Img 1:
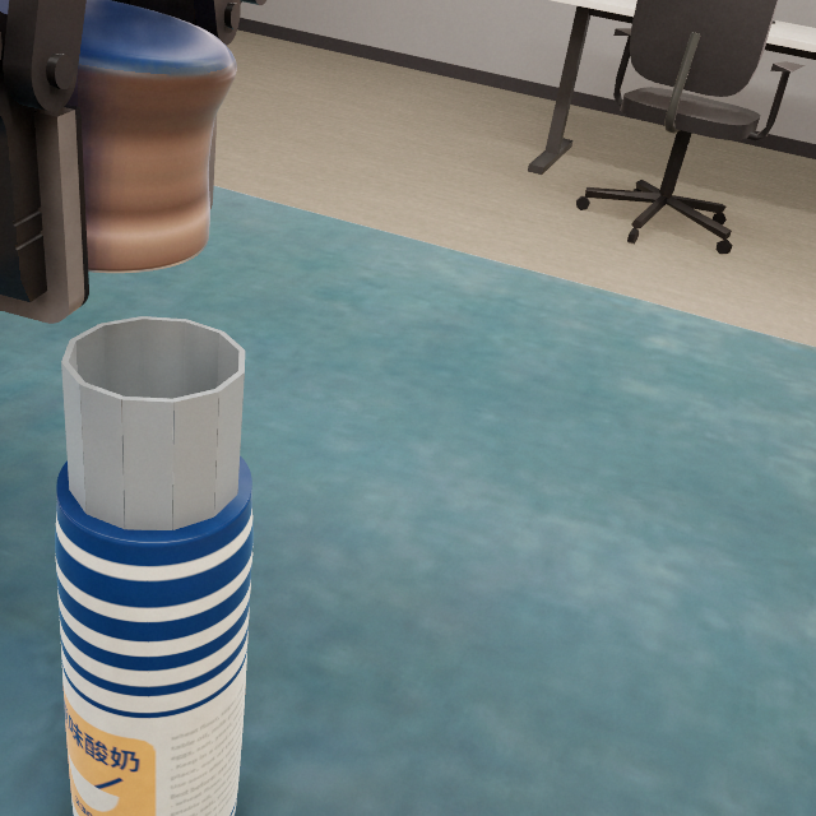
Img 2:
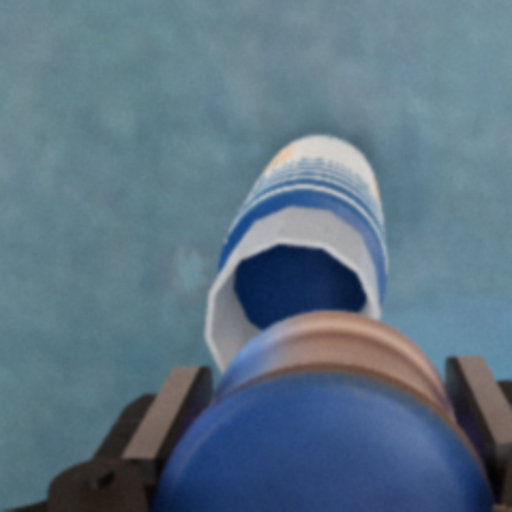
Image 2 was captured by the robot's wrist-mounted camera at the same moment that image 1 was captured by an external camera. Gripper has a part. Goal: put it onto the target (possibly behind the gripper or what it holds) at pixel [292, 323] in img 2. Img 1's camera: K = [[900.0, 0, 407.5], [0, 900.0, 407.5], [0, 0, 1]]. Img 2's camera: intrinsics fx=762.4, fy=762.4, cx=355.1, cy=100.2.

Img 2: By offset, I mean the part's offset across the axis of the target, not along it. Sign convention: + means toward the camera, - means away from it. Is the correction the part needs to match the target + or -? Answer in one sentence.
The correction is +.
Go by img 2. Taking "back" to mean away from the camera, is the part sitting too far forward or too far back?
too far back
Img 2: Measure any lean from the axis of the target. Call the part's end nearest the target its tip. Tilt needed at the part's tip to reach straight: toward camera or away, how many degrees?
Toward, 4.8°
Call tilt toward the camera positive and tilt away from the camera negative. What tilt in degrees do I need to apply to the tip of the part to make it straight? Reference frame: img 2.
+4.8°
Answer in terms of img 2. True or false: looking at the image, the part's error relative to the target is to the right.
True
